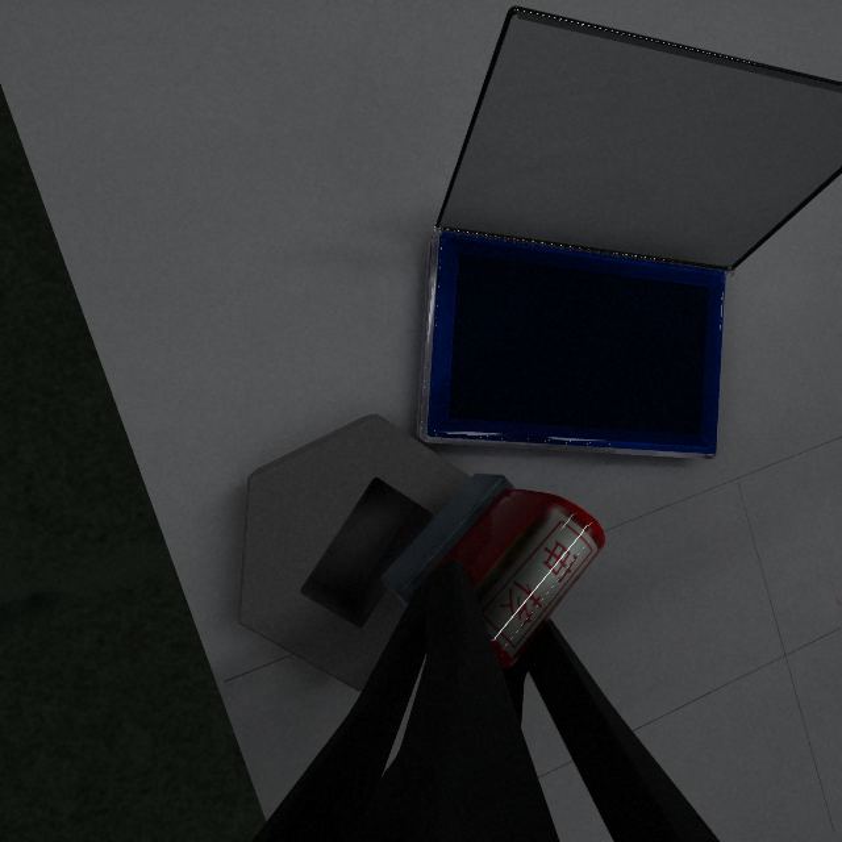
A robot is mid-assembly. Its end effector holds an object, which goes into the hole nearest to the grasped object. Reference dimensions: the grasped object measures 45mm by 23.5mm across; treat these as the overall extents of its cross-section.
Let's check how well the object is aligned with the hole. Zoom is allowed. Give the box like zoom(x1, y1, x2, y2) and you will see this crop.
zoom(210, 360, 590, 740)
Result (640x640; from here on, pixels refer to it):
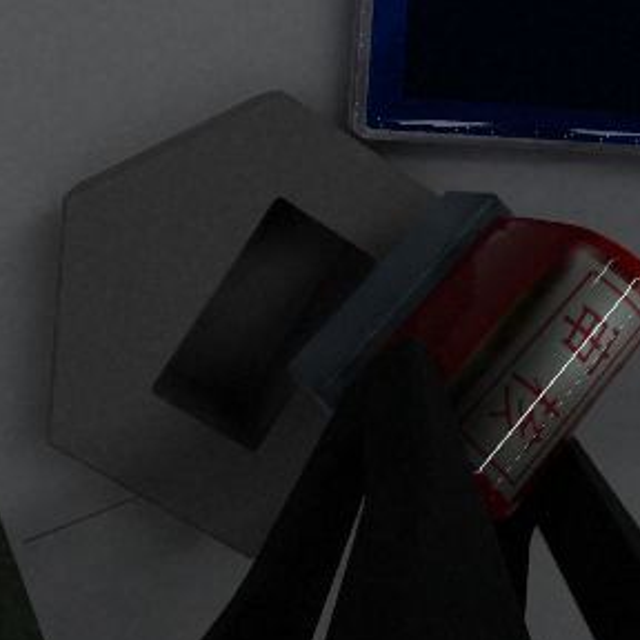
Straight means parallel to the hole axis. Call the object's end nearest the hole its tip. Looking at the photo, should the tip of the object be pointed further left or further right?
It should be pointed further right.
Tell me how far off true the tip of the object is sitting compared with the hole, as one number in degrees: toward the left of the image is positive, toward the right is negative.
7°
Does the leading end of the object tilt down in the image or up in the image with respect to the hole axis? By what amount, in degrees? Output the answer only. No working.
down, 3 degrees
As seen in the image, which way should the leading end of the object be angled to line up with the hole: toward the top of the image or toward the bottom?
top
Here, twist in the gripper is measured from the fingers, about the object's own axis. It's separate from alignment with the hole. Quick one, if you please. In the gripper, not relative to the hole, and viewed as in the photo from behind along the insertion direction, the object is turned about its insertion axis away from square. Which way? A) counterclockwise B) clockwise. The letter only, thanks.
B
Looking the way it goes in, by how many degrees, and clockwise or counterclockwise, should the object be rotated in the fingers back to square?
It should be rotated 13° counterclockwise back to square.
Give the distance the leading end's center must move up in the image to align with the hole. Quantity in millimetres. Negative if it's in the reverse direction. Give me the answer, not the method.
-6.3
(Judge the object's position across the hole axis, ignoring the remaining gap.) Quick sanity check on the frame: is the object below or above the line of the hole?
Above
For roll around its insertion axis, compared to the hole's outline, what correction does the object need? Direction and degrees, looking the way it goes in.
Counterclockwise 13°
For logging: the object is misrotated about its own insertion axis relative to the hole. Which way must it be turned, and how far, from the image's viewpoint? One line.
counterclockwise 13 degrees
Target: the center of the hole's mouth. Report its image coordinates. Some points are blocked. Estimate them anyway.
(266, 324)
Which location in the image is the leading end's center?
(411, 319)
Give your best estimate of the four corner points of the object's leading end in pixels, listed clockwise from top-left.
(449, 187), (527, 273), (371, 458), (283, 369)
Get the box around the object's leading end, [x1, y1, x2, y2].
[283, 187, 527, 458]
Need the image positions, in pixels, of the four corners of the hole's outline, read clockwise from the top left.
(277, 194), (378, 260), (255, 454), (149, 391)
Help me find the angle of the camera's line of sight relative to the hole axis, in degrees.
14 degrees
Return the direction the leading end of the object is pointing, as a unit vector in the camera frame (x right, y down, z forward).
[-0.33, 0.07, 0.94]
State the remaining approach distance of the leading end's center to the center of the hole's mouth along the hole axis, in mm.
Unclear from nearly end-on: roughly 24 to 45 mm. A look from the side would help.
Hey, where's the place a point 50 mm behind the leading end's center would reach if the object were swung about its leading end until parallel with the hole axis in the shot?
(512, 402)
